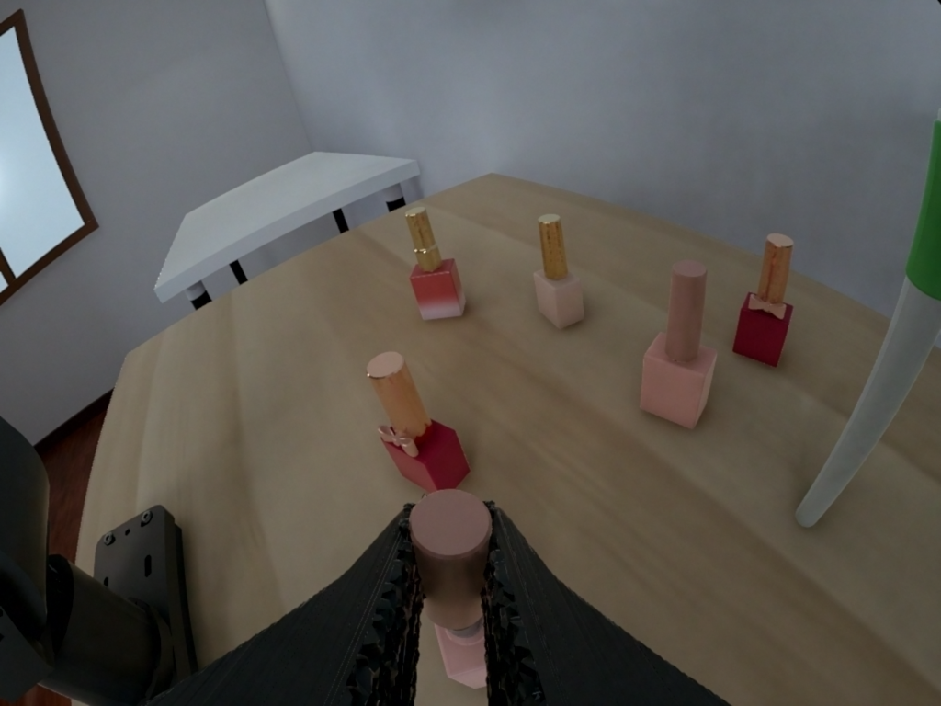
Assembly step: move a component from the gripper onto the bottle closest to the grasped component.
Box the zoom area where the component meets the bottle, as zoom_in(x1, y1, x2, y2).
zoom_in(370, 520, 540, 690)
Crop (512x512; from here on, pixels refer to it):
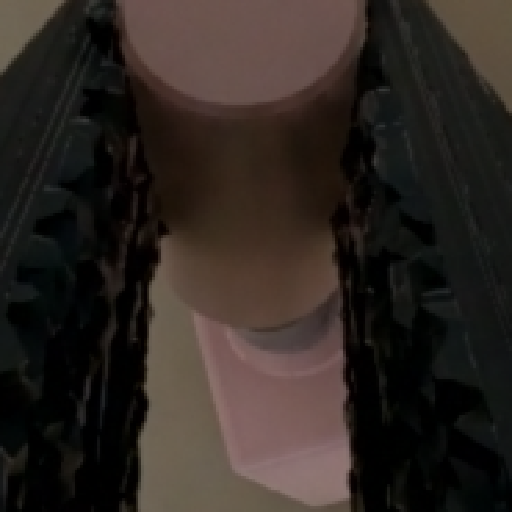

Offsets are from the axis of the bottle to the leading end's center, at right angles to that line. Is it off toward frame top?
Yes

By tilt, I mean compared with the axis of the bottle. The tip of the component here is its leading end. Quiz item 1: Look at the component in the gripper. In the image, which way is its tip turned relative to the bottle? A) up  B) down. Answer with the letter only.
B

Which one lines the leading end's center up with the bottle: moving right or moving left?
left

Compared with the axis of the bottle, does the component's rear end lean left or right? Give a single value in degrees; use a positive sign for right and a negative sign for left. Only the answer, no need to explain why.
+13

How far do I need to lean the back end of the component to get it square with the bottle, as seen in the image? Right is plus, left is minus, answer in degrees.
-13°

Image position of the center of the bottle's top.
[267, 286]

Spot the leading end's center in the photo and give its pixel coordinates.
[253, 239]

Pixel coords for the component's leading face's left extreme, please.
[155, 235]

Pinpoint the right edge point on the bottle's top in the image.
[319, 283]

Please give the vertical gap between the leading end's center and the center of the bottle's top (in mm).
13.0 mm

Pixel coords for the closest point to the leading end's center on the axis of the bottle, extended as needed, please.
[232, 248]

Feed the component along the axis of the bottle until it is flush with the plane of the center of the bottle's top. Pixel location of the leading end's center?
[286, 277]

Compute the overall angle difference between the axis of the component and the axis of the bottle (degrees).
13°
